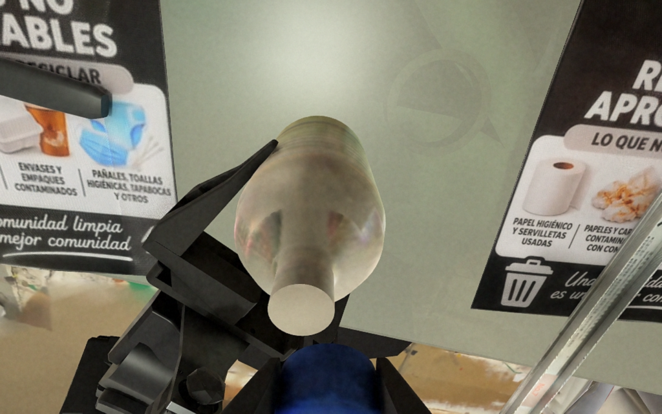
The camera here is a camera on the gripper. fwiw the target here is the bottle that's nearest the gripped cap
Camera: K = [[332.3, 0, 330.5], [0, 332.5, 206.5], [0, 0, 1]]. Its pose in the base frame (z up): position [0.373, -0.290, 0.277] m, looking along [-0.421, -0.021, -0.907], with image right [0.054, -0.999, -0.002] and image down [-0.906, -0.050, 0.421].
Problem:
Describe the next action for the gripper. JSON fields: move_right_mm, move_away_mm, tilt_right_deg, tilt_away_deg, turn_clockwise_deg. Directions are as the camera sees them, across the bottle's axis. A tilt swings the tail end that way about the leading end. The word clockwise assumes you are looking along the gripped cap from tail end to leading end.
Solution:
{"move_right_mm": -10.2, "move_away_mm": -2.1, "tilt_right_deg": 0, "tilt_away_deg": -2, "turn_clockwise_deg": 0}
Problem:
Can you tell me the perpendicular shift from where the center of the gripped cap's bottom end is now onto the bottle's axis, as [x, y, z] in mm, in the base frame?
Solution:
[2.2, 10.2, 0.0]
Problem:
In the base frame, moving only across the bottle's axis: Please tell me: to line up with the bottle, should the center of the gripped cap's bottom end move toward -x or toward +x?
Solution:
+x
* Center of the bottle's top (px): (301, 311)
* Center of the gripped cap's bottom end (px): (328, 376)
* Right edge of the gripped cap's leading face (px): (375, 378)
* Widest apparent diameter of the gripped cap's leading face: 95 px
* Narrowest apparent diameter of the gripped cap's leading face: 63 px
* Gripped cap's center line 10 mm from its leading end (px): (328, 410)
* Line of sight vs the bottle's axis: 43°
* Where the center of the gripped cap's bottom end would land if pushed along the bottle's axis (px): (329, 317)
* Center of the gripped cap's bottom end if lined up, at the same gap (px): (294, 369)
